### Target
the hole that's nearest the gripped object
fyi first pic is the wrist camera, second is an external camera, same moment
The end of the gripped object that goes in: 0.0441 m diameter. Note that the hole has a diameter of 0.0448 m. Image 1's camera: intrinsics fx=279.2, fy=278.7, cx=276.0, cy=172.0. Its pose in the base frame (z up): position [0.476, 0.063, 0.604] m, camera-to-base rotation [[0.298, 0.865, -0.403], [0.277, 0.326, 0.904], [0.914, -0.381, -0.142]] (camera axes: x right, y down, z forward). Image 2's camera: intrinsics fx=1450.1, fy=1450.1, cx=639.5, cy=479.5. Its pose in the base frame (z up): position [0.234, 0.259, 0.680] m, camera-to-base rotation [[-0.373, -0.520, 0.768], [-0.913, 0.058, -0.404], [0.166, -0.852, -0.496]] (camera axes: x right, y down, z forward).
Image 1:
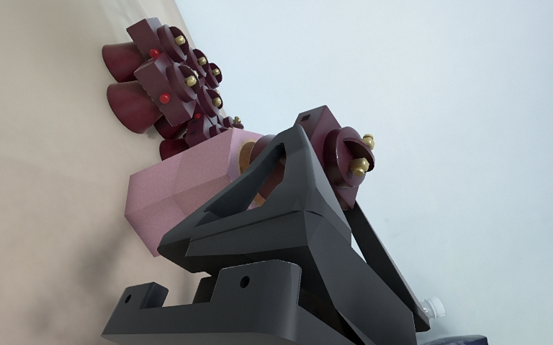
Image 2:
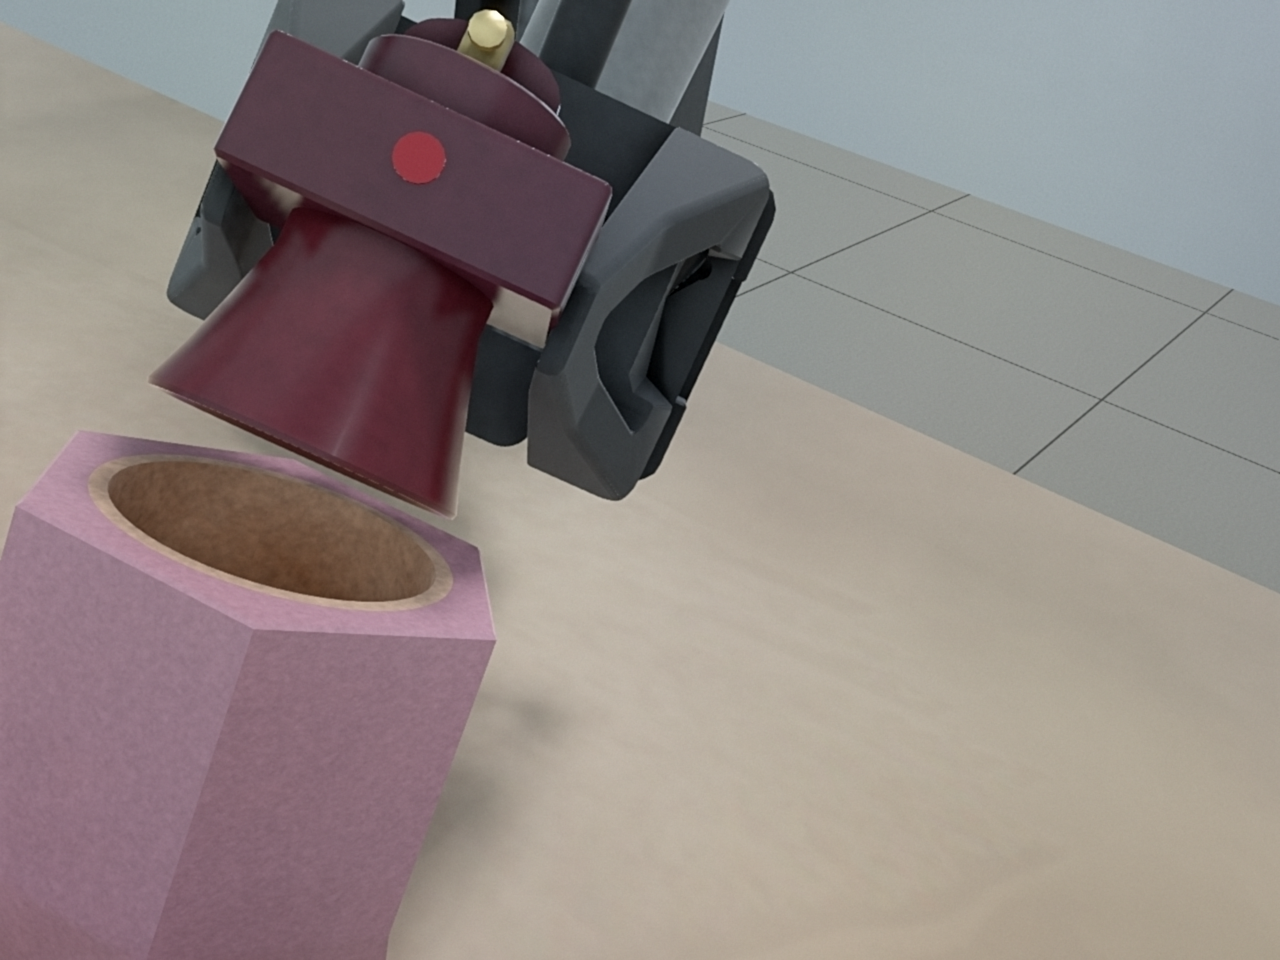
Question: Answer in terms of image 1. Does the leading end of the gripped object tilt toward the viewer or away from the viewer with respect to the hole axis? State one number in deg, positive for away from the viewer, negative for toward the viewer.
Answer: 17

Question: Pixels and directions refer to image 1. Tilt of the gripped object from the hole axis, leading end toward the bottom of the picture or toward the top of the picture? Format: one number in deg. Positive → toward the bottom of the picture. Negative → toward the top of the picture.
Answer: -8

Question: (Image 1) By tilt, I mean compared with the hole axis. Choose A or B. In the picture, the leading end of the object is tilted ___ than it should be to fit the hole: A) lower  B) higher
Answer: B
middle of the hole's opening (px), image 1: x=261, y=174
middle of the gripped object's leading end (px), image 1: x=275, y=168
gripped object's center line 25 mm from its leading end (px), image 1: x=306, y=163
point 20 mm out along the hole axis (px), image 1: x=287, y=164
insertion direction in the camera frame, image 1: [-0.84, 0.29, 0.46]
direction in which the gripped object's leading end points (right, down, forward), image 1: [-0.72, 0.11, 0.69]
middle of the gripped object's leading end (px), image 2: x=303, y=453
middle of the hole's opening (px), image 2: x=277, y=527
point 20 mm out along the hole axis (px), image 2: x=321, y=390
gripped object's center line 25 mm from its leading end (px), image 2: x=381, y=286
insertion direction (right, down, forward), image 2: [-0.35, 0.91, 0.21]
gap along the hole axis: 11.0 mm
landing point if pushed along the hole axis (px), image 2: x=279, y=528
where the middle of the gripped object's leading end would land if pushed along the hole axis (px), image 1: x=261, y=174

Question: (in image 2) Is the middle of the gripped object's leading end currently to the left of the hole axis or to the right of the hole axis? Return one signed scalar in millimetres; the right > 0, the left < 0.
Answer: 0.2

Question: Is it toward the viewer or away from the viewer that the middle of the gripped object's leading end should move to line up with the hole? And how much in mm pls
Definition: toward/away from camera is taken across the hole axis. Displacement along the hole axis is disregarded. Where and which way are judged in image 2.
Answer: 0.1 mm away

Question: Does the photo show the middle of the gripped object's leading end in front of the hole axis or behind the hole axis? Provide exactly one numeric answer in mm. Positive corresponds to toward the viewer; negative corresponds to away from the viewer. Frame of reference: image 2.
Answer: 0.1
